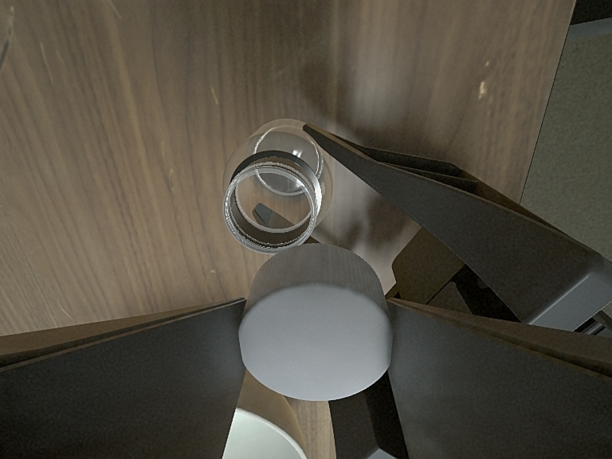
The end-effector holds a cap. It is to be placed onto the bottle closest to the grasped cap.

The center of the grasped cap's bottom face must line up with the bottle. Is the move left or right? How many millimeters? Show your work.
Leading end at (319, 301), bottle at (269, 214)
Gap along the axis ≈ 29.1 mm
Pushed straight on, it lands at (318, 250)
Its miss has a component of 53.8 px right
Scale that way ≈ 2.83 px/mm
Offset = 53.8 / 2.83 = 19.0 mm
=> left, 19.0 mm
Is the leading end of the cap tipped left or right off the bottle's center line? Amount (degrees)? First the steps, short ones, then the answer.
Leading end at (319, 301)
10 mm back along its center line: (319, 326)
If it were straight, that would be at (319, 326)
The difference has a component of 0.1 px left
At about 3.92 px/mm, that's 0.1 / 3.92 = 0.0 mm
Its back end leans asin(0.0 / 10) = 0° that way
=> 0 deg
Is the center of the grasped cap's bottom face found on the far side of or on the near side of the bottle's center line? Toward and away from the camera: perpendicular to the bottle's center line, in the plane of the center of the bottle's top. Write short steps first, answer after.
Leading end at (319, 301), bottle at (269, 214)
Gap along the axis ≈ 29.1 mm
Pushed straight on, it lands at (318, 250)
Its miss has a component of 29.6 px to the far side
Scale that way ≈ 2.53 px/mm
Offset = 29.6 / 2.53 = 11.7 mm
=> far side
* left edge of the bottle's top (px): (221, 207)
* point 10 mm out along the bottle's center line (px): (265, 226)
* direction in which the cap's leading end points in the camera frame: [0.03, -0.44, 0.90]
